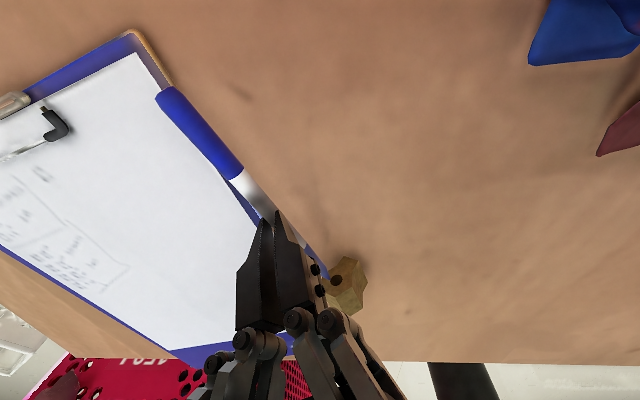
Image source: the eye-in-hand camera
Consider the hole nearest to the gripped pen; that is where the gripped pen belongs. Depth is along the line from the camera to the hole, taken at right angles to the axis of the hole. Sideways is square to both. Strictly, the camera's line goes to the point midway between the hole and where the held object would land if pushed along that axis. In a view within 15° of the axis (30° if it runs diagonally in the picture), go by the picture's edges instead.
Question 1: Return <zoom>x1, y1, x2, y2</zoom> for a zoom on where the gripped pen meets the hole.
<zoom>280, 230, 380, 330</zoom>
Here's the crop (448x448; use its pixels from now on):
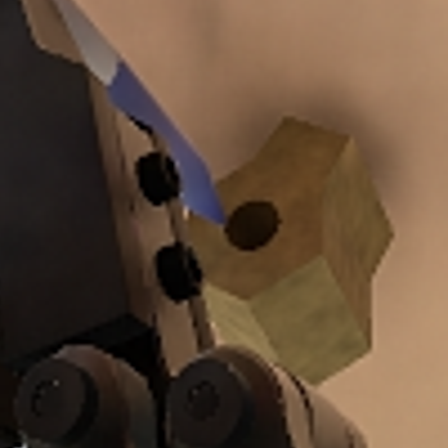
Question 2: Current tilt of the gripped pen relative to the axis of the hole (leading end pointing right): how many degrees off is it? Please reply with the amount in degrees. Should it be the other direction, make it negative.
7
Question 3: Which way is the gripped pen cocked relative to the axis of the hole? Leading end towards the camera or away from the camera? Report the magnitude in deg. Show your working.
If it were straight, the gripped pen would be seen about 40° from end-on
It's seen about 37° from end-on
Its tail end leans 40 - 37 = 3° towards the camera, so its leading end points away from the camera
=> Away, 3 deg
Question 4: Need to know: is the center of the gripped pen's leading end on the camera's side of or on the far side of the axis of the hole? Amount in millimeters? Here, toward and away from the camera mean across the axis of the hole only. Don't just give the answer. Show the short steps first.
Leading end at [222, 221], hole at [252, 224]
Gap along the axis ≈ 5.7 mm
Pushed straight in, it lands at [233, 240]
Its miss has a component of 3.6 px towards the camera
Scale that way ≈ 4.58 px/mm
Offset = 3.6 / 4.58 = 0.8 mm
=> Camera's side, 0.8 mm
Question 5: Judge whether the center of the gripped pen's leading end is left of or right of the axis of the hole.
Left
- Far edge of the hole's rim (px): [240, 204]
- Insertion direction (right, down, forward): [0.36, 0.76, 0.55]
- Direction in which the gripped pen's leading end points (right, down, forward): [0.44, 0.66, 0.61]
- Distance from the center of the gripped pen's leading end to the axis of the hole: 4.3 mm
